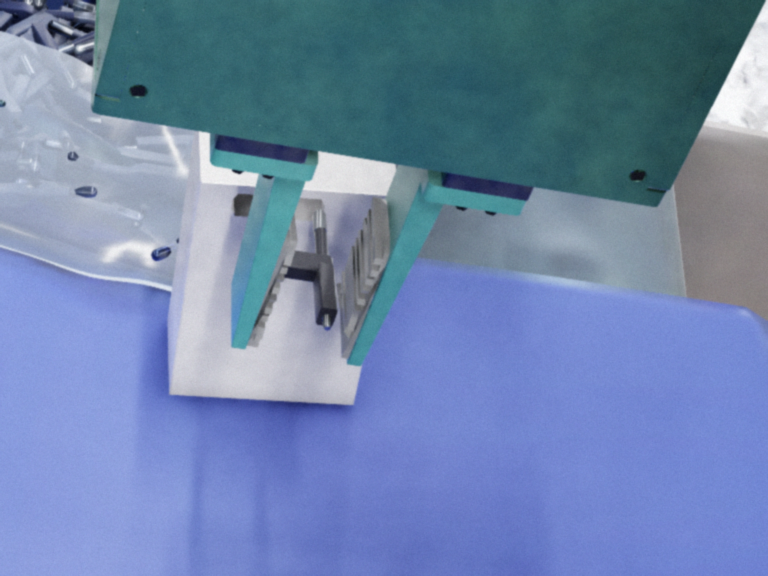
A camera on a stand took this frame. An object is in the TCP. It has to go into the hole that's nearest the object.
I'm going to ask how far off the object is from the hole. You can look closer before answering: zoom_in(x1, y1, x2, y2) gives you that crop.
zoom_in(170, 140, 370, 340)
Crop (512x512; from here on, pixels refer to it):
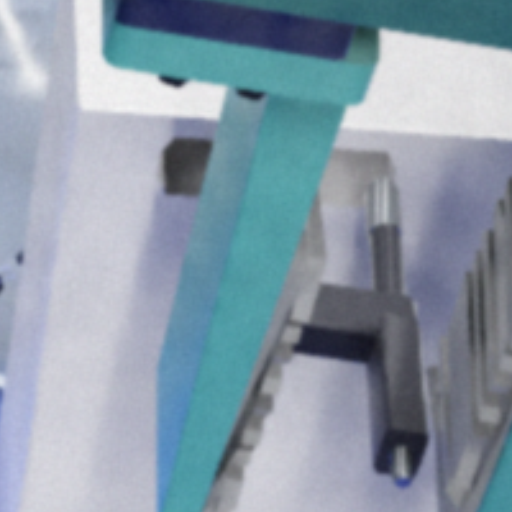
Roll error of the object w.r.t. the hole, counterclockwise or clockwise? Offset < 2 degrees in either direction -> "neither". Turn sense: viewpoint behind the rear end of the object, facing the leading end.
clockwise
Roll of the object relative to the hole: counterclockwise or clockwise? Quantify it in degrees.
clockwise, 6 degrees
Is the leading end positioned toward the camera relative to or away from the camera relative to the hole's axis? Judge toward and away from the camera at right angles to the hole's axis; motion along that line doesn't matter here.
toward
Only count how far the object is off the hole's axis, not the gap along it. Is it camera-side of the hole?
Yes.
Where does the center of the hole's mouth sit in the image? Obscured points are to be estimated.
[276, 173]
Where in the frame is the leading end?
[302, 171]
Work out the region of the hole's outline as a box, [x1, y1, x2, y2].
[156, 138, 396, 207]
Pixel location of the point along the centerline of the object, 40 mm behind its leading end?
[317, 412]
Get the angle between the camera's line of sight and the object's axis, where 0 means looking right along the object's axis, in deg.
42 degrees
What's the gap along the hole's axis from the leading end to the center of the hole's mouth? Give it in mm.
2.8 mm
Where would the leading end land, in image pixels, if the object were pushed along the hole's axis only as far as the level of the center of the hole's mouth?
[301, 155]
